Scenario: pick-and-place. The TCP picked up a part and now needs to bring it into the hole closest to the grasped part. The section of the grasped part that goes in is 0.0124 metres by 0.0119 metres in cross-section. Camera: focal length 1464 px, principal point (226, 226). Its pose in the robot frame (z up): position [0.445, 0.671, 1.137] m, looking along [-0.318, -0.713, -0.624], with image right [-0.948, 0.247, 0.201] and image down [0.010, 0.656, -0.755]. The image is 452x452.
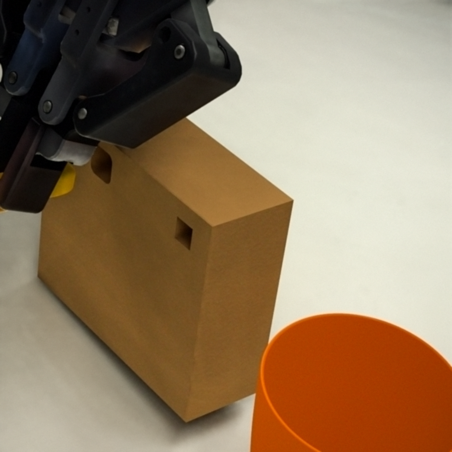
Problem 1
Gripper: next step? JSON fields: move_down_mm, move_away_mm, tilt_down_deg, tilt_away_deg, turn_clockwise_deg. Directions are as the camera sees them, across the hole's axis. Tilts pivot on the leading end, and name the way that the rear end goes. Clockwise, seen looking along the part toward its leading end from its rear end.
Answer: {"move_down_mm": -0.2, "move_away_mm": -0.3, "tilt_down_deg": 0, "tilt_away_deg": 2, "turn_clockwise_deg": -6}

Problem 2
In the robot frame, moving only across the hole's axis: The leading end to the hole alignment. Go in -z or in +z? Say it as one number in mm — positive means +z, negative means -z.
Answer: 0.3

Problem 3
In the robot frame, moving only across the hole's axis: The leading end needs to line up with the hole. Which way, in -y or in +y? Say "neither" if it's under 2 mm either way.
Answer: neither

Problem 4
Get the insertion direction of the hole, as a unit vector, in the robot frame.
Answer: [-0.92, -0.38, 0.00]

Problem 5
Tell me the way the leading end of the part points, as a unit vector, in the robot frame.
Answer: [-0.92, -0.39, -0.02]

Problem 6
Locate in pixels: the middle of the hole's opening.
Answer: (101, 163)

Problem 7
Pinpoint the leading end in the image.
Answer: (68, 173)

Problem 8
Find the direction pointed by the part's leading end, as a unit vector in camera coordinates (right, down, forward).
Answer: [0.77, -0.25, 0.59]

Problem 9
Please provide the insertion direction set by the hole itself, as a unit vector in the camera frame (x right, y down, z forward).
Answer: [0.78, -0.26, 0.57]

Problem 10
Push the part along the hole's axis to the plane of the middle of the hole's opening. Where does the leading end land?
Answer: (101, 164)
